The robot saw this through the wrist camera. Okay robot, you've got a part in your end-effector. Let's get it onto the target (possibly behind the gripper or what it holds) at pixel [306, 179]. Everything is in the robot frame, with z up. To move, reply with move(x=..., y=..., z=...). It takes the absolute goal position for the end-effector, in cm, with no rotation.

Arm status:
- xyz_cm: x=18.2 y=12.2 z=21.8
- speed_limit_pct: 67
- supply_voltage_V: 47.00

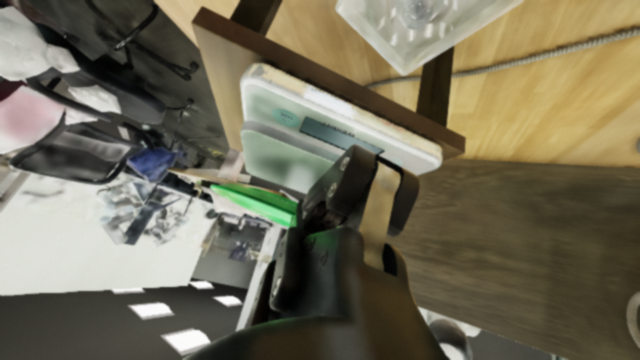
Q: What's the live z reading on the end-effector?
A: 21.8
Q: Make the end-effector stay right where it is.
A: move(x=18.2, y=12.2, z=21.8)
